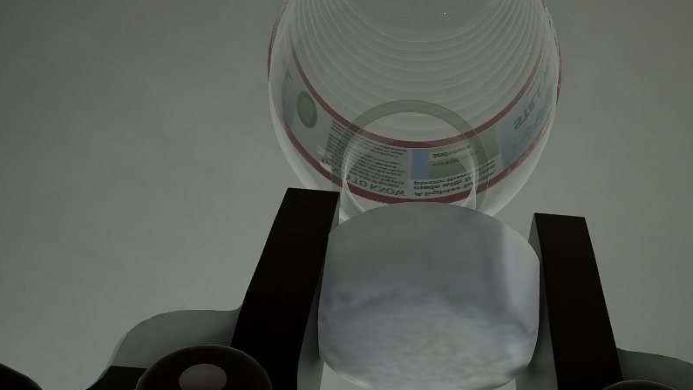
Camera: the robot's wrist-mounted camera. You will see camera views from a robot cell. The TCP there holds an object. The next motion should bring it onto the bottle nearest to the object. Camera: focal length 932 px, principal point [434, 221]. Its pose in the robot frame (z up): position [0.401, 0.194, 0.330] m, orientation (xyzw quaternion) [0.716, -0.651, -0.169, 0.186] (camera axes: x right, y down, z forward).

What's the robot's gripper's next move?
Swing the object's tail end 2° to the right and 22° toward the viewer, pivoting on its leading end. Shift the object 3.2 mm to the left and 9.4 mm away from the viewer. Then guide it straight on.
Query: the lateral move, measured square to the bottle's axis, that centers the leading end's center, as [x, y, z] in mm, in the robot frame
[-9.6, 2.7, 0.0]
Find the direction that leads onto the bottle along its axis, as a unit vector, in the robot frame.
[0.00, 0.00, -1.00]
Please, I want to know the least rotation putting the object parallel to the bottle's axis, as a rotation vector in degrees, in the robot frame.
[1, 22, 0]
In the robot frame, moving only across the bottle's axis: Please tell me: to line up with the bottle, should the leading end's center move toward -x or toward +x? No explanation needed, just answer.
-x
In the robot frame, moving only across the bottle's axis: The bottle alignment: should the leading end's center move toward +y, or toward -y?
+y
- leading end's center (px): [428, 271]
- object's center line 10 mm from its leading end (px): [424, 338]
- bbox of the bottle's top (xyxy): [340, 140, 476, 260]
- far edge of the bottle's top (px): [406, 260]
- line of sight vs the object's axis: 54°
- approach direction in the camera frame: [0.00, -0.49, 0.87]
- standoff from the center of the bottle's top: 36.2 mm
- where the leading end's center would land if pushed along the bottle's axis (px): [429, 151]
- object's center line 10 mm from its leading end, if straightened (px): [427, 316]
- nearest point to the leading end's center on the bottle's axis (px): [401, 330]
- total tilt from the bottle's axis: 22°
